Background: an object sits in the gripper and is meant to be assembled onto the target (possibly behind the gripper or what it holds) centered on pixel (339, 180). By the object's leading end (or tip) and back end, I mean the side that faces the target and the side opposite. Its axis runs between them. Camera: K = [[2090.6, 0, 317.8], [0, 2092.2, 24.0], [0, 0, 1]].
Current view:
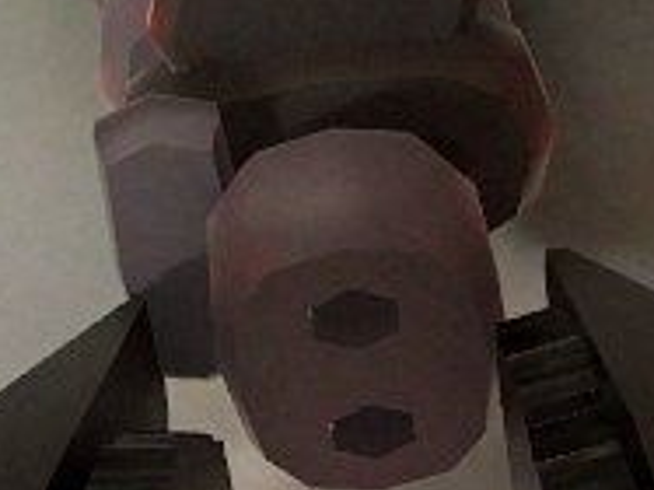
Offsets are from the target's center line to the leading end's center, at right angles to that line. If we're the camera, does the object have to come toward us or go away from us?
toward us
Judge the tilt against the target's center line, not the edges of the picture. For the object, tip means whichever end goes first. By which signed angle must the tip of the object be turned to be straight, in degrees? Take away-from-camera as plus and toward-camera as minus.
+13°
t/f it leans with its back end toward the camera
false
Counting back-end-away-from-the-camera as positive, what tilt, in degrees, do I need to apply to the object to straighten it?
-13 degrees
